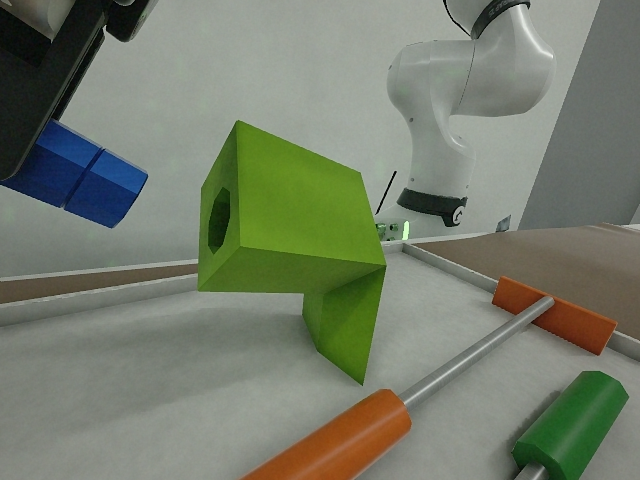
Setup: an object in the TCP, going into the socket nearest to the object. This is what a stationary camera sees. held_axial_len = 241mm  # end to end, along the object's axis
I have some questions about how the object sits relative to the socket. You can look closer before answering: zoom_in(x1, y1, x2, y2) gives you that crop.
zoom_in(40, 110, 250, 320)
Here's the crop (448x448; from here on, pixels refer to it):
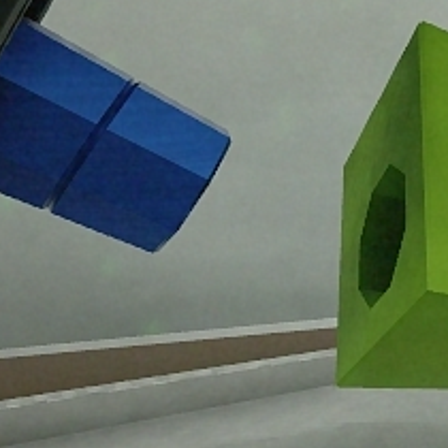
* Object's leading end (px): (195, 191)
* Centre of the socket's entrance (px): (380, 235)
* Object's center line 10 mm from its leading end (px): (93, 142)
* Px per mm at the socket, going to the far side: 2.1
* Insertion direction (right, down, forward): [0.78, 0.14, 0.61]
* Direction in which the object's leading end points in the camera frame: [0.63, 0.43, 0.65]
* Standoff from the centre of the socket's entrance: 20.7 mm
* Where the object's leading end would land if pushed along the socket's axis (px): (372, 224)
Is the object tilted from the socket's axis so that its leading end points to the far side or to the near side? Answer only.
Far side
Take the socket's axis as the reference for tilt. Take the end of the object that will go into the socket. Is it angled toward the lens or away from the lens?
Away from the lens
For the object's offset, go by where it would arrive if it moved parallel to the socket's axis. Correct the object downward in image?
Yes
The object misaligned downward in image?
No
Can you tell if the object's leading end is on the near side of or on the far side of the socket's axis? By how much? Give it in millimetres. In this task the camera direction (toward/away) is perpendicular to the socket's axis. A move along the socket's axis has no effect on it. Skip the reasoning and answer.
4.9 mm to the far side
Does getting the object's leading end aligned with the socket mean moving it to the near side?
Yes
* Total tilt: 19°
